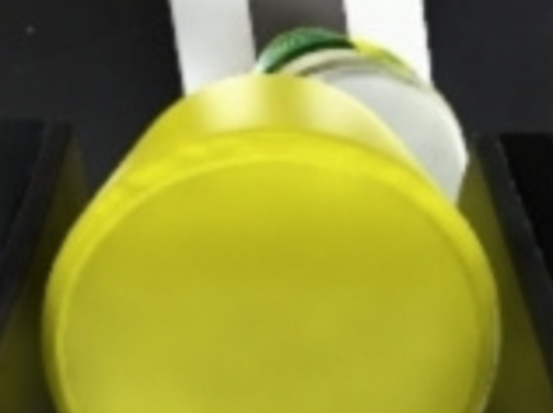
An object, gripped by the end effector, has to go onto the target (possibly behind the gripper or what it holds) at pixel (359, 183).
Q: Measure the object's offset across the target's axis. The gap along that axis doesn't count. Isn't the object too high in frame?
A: No
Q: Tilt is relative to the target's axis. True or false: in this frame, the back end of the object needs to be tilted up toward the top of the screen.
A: True
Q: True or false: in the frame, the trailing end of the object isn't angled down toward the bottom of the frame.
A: False
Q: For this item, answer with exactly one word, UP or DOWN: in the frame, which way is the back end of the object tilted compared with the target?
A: DOWN
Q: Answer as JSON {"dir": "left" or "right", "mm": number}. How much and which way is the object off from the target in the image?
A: {"dir": "left", "mm": 9.9}
